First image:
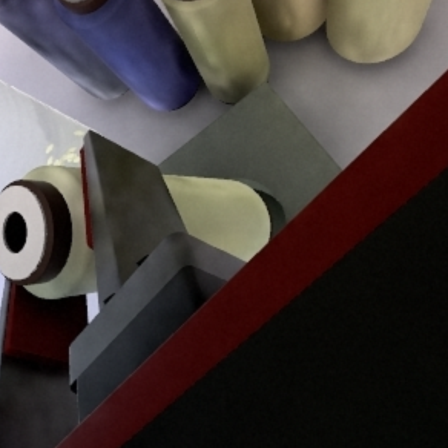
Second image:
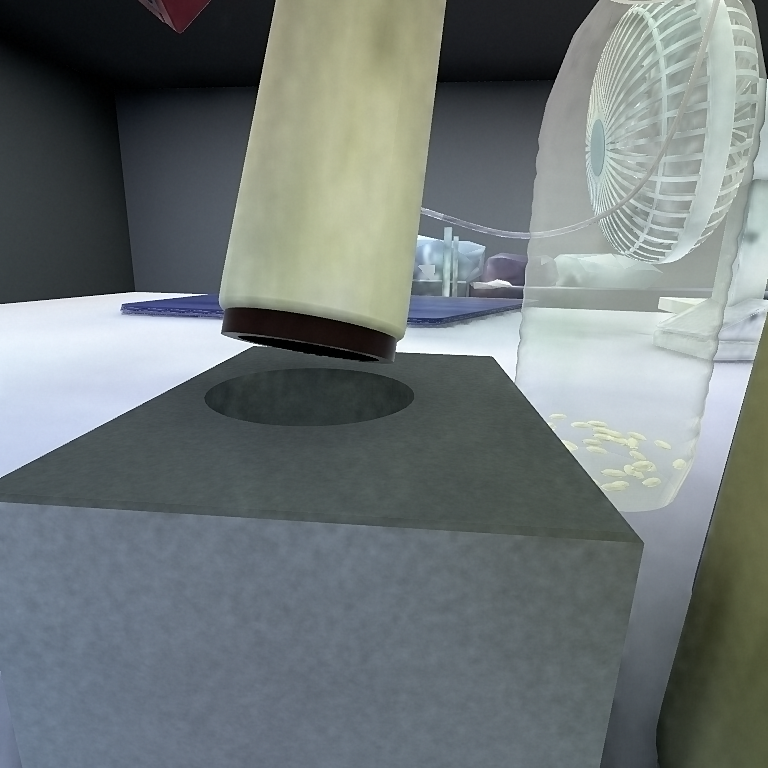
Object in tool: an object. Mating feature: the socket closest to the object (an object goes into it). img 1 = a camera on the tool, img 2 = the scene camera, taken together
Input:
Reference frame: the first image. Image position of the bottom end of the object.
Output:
(232, 225)

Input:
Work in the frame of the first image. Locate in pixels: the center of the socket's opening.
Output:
(235, 226)

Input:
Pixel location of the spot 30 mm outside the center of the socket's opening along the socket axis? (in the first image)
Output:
(223, 221)

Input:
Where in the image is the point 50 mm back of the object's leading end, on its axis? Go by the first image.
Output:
(171, 227)

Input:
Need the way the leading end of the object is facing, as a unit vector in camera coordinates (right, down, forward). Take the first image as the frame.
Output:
[0.63, 0.03, 0.77]

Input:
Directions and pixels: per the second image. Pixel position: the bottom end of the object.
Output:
(310, 349)

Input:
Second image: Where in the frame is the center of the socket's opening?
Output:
(312, 391)

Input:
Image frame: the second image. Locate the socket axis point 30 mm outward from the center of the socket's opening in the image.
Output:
(311, 258)

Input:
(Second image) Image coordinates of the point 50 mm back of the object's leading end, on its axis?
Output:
(344, 136)

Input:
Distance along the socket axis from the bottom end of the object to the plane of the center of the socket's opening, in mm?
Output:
9.9 mm

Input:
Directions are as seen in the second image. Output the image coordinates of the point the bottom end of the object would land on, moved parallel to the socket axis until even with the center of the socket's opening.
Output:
(310, 391)

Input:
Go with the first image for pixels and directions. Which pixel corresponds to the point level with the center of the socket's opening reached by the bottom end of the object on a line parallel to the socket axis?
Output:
(236, 226)

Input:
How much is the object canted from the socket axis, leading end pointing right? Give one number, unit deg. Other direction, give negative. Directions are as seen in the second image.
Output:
-10

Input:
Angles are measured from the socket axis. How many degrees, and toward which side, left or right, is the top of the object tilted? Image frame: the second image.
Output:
10 degrees, right

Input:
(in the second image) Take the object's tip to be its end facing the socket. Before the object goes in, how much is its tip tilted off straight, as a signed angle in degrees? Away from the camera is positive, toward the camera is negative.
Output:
-15°

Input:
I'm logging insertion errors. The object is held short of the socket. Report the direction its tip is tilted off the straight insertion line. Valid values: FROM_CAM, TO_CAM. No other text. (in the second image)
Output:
TO_CAM
